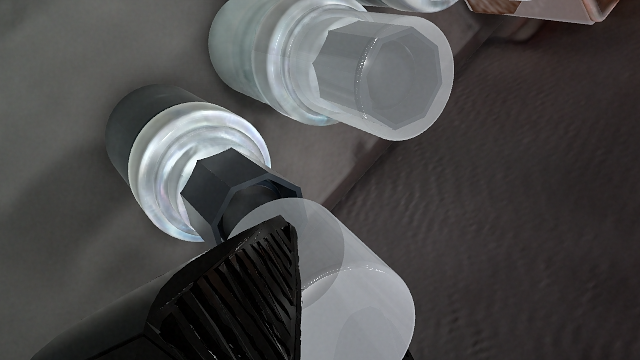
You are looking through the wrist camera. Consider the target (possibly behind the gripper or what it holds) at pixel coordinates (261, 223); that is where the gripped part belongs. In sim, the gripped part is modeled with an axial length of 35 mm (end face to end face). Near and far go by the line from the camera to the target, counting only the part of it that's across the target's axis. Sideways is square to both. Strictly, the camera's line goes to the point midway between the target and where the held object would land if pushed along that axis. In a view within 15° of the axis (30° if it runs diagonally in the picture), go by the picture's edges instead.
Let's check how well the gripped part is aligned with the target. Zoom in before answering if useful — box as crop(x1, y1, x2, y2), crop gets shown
crop(150, 40, 470, 360)
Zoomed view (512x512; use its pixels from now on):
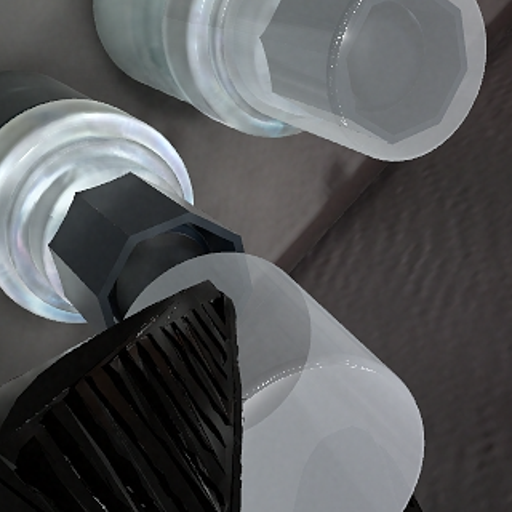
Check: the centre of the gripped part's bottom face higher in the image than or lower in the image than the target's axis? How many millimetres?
Lower, 3 mm
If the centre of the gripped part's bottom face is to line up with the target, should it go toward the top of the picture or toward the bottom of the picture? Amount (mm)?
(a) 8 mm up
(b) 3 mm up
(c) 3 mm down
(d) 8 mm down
b
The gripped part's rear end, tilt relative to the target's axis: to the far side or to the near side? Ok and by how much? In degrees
Near side, 6 degrees
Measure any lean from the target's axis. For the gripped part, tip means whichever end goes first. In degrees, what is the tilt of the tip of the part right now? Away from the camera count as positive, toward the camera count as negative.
+6°
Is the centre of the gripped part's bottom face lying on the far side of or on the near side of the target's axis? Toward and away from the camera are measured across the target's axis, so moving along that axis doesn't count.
Far side
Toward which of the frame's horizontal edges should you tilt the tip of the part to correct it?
Toward the bottom edge
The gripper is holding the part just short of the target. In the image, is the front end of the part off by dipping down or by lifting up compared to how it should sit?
up
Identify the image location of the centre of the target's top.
x=179, y=294
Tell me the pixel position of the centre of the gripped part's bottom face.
x=216, y=350
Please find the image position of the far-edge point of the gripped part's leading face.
x=278, y=406
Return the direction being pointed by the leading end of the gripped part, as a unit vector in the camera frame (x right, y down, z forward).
[-0.37, -0.31, 0.88]
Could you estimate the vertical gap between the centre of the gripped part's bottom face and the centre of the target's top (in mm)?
6 mm
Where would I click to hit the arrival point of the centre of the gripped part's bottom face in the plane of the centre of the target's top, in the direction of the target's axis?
x=198, y=334
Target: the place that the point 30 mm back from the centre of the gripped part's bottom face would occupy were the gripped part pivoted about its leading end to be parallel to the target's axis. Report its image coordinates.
x=324, y=448
